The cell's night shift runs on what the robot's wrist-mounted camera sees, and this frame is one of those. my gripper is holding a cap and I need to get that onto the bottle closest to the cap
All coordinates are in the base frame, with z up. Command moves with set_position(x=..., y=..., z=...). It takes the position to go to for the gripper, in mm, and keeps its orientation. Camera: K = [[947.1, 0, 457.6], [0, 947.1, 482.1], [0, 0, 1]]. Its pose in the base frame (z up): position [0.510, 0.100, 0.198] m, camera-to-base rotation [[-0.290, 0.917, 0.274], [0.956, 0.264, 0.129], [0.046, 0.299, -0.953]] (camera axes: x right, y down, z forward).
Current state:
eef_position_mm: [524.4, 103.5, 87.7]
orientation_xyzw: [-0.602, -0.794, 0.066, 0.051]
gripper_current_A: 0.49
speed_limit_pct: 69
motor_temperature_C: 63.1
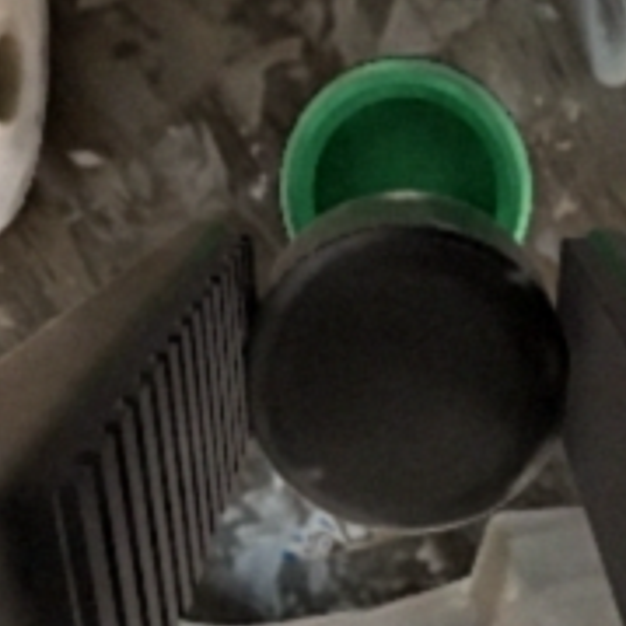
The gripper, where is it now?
[524.4, 103.5, 87.7]
